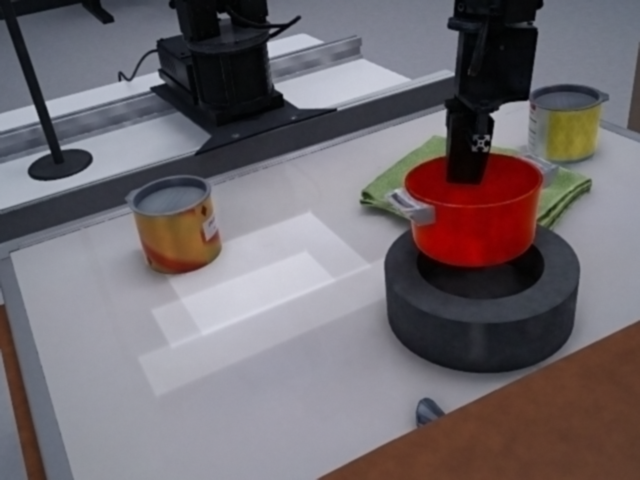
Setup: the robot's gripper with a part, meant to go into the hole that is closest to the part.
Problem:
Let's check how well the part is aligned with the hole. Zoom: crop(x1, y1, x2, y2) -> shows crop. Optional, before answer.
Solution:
crop(390, 120, 640, 370)
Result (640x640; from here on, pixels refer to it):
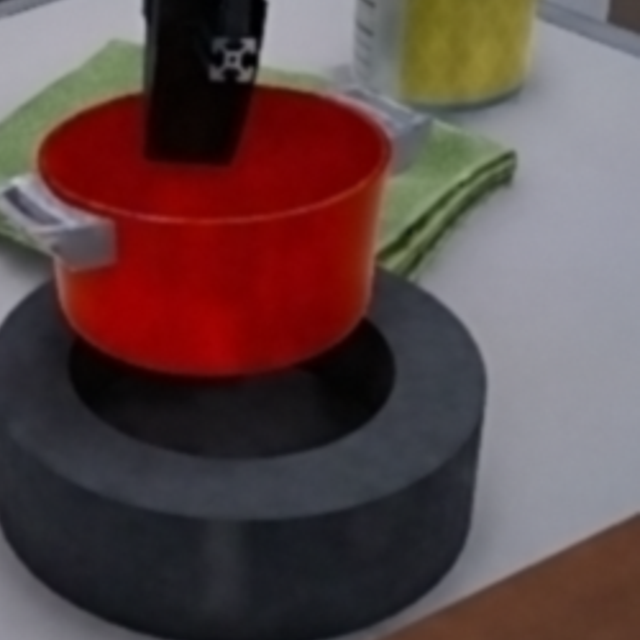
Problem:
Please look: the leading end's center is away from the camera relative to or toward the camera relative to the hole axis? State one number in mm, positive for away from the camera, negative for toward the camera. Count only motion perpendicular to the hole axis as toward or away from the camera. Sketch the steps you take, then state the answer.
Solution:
Leading end at [212, 307], hole at [228, 360]
Gap along the axis ≈ 10.9 mm
Pushed straight in, it lands at [211, 340]
Its miss has a component of 19.9 px away from the camera
Scale that way ≈ 2.12 px/mm
Offset = 19.9 / 2.12 = 9.4 mm
Answer: +9.4
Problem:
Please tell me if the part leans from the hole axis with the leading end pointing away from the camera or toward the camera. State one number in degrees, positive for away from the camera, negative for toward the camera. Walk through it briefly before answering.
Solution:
If it were straight, the part would be seen about 57° from end-on
It's seen about 61° from end-on
Its rear end leans 61 - 57 = 4° away from the camera, so its leading end points toward the camera
Answer: -4
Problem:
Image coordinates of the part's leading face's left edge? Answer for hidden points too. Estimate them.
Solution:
[71, 307]
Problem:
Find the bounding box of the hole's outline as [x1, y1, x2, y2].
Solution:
[68, 275, 395, 459]
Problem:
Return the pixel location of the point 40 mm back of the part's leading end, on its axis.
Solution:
[210, 171]
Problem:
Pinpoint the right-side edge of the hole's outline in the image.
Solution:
[395, 365]
